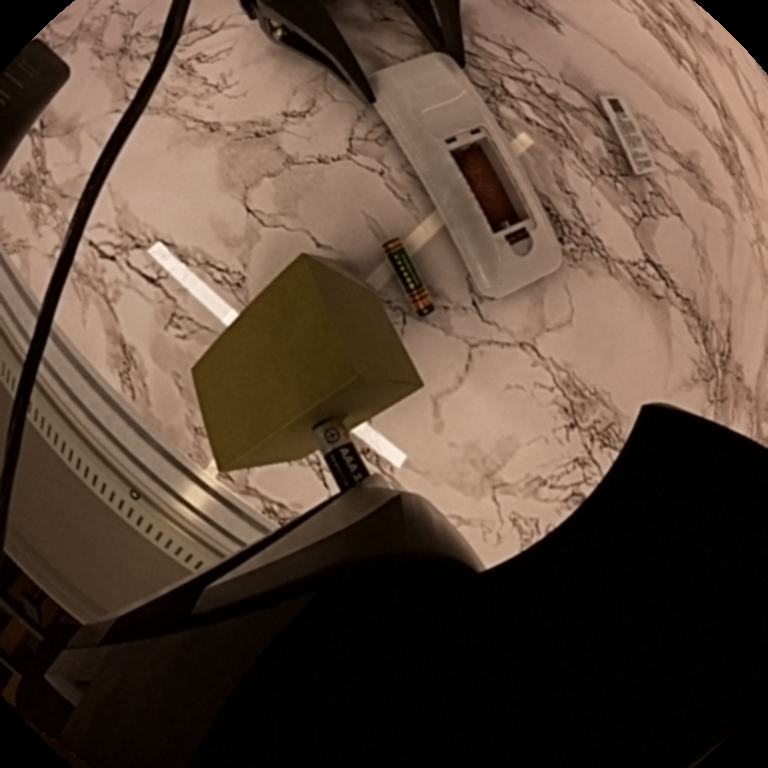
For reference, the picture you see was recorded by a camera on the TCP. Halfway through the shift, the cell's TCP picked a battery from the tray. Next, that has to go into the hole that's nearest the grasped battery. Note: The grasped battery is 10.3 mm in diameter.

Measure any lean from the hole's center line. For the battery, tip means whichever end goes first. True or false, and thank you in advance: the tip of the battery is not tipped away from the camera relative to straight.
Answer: False
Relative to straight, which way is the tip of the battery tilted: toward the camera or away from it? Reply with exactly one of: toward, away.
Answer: away
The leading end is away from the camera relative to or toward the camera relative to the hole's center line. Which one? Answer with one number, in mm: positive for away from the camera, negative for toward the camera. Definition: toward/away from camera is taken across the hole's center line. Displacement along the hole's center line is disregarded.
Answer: -9.2
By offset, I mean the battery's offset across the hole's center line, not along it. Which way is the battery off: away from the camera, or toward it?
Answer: toward
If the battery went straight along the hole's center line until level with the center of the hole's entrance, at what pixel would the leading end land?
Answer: [322, 417]
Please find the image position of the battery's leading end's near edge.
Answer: [323, 419]
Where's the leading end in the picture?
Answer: [325, 424]
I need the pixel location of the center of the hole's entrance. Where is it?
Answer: [330, 422]
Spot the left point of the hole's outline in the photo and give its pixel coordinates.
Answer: [311, 429]
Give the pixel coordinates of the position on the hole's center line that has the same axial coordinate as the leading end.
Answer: [333, 428]
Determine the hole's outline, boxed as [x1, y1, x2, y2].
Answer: [311, 412, 348, 430]
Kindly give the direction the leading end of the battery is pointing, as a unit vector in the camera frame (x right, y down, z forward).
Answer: [-0.48, -0.82, 0.32]
